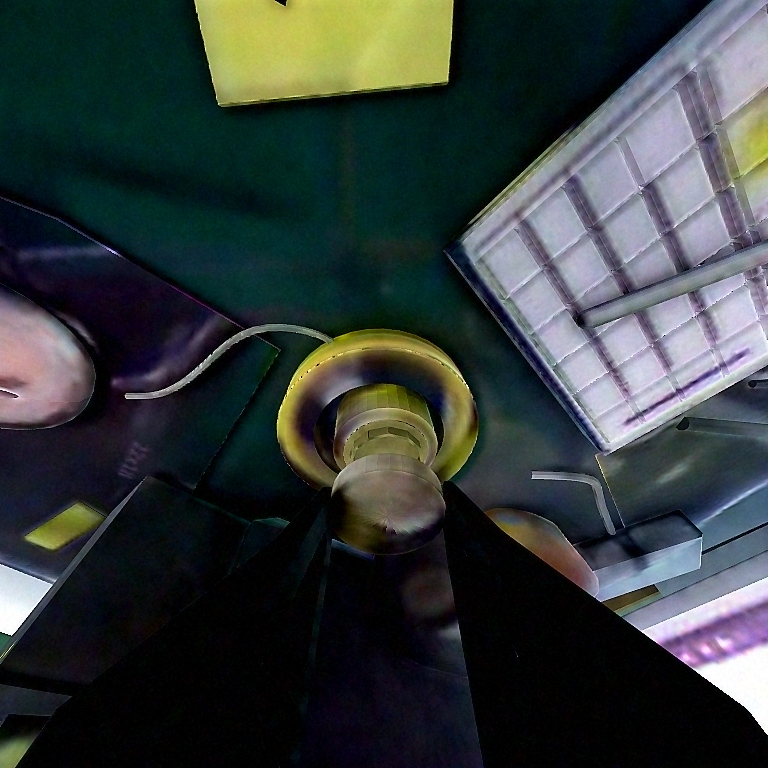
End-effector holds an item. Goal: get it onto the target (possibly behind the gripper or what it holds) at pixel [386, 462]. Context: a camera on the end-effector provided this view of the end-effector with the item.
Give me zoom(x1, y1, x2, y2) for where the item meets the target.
zoom(240, 350, 450, 560)
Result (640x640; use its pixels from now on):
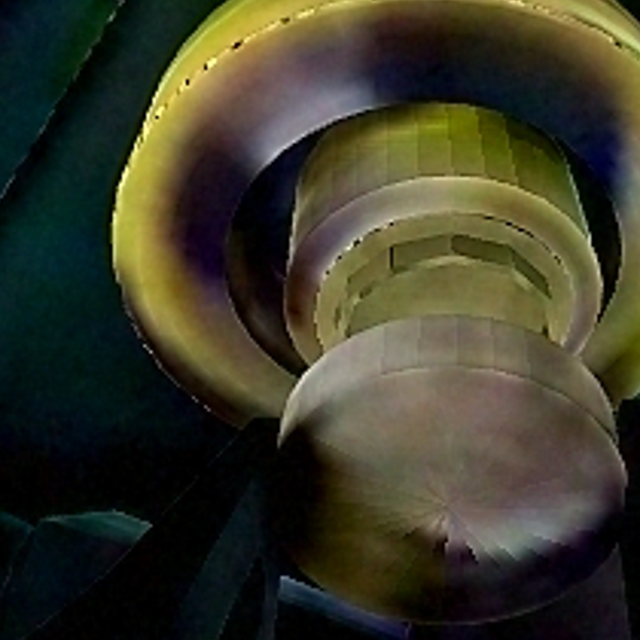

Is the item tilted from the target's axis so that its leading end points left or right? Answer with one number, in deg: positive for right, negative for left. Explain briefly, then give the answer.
Leading end at (448,448)
10 mm back along its center line: (448,518)
If it were straight, that would be at (453,524)
The difference has a component of 4.6 px left
At about 9.14 px/mm, that's 4.6 / 9.14 = 0.5 mm
Its rear end leans asin(0.5 / 10) = 3° that way, so its leading end points right
=> 3

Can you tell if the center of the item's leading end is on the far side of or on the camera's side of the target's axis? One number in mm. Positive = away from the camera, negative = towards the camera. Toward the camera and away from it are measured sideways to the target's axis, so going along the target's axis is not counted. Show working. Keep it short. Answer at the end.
Leading end at (448,448), target at (447,344)
Gap along the axis ≈ 27.6 mm
Pushed straight on, it lands at (436,290)
Its miss has a component of 54.7 px towards the camera
Scale that way ≈ 5.05 px/mm
Offset = 54.7 / 5.05 = 10.8 mm
=> -10.8

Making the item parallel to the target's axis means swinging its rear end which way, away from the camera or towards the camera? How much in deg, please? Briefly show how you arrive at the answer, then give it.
If it were straight, the item would be seen about 51° from end-on
It's seen about 46° from end-on
Its rear end leans 51 - 46 = 5° towards the camera, so its leading end points away from the camera
=> 5° away
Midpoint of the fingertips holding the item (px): (448,450)
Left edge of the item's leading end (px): (280,456)
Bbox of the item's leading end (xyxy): [279, 313, 616, 564]
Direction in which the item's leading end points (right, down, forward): [0.00, -0.44, 0.90]
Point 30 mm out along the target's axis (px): (462,523)
